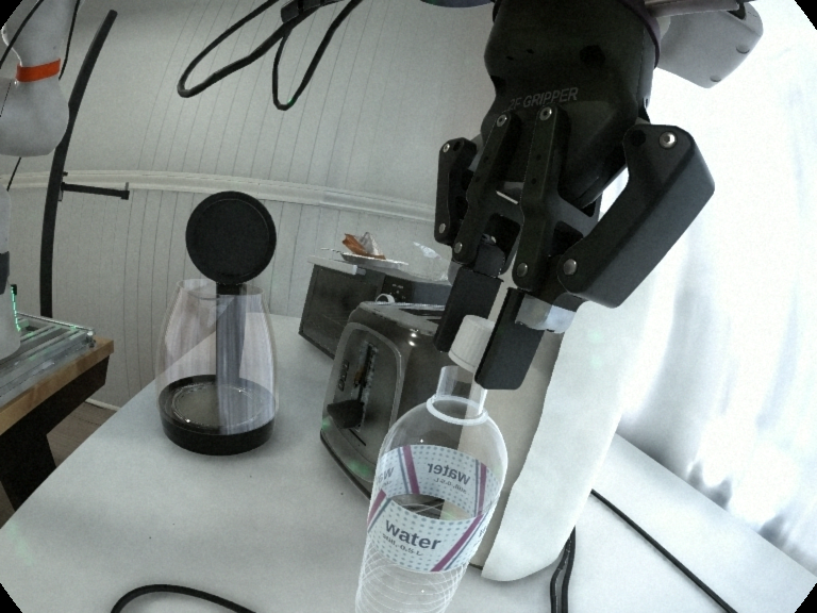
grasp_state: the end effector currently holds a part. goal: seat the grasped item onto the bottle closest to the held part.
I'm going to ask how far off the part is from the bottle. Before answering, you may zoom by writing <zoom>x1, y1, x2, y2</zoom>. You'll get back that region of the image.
<zoom>410, 310, 520, 420</zoom>
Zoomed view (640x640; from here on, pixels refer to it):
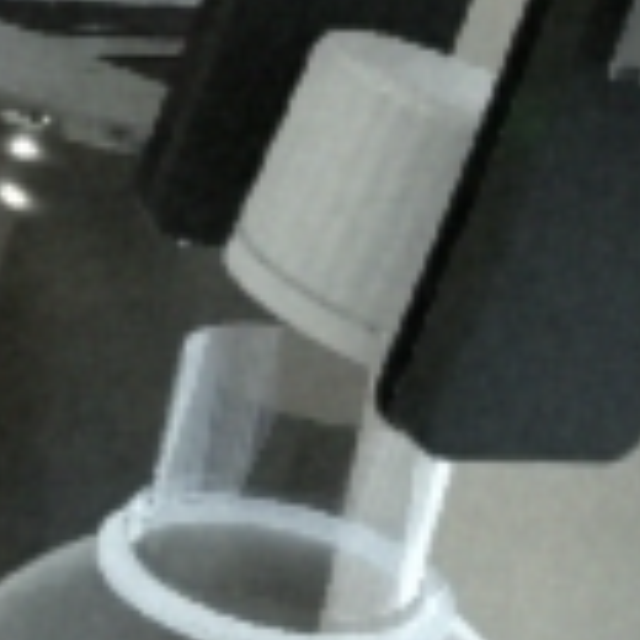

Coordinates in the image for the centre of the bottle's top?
[326, 373]

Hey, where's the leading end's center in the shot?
[396, 322]

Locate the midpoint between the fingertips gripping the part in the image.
[369, 328]

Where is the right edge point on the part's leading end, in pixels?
[564, 394]

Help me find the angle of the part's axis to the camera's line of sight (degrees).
75.4

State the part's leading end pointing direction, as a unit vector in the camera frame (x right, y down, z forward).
[-0.36, 0.92, 0.17]

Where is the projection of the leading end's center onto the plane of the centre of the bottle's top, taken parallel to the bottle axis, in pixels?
[378, 398]

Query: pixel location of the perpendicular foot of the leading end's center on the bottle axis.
[343, 298]

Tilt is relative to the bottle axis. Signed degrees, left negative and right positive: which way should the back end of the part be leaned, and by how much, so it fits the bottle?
-11.1°

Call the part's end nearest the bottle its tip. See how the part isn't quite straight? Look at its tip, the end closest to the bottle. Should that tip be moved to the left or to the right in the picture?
Right

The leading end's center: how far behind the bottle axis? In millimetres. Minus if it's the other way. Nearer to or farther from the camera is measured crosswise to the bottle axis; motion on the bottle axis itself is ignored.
-3.3
